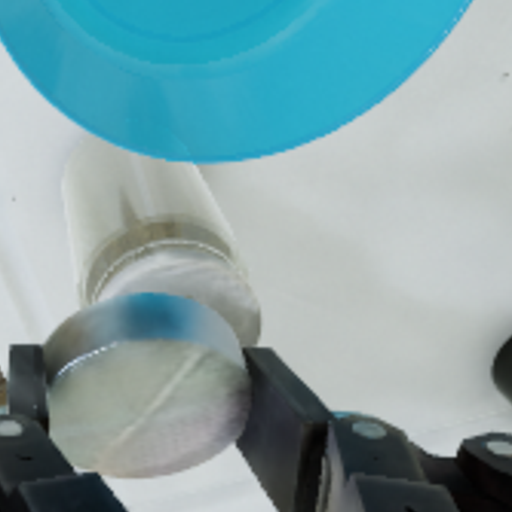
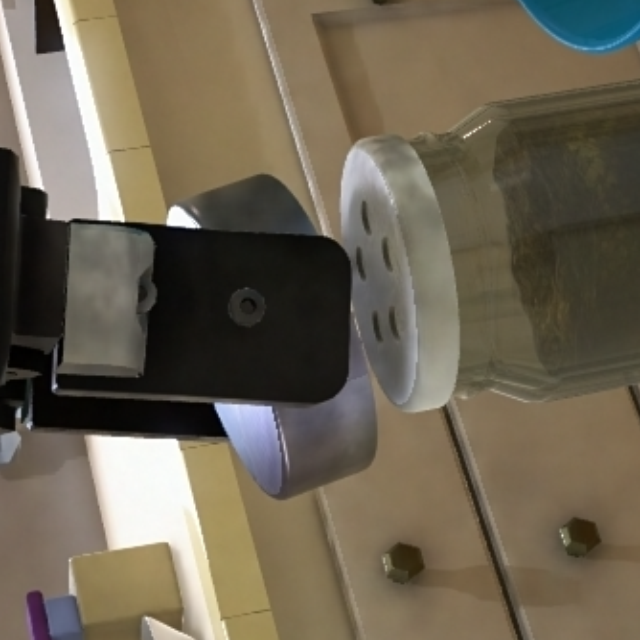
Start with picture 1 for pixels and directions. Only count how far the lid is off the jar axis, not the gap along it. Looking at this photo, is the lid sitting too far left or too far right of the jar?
It's sitting too far left.

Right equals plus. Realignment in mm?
11 mm

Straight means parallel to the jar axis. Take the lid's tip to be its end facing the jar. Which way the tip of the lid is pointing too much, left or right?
It points too much to the right.

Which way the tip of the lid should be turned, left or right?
It should be turned to the left.

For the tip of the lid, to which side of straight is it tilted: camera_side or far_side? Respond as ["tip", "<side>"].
["tip", "camera_side"]

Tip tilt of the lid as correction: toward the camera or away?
As correction, the tip should be tilted 9° away from the camera.

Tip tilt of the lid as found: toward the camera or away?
As found, the tip is tilted 9° toward the camera.
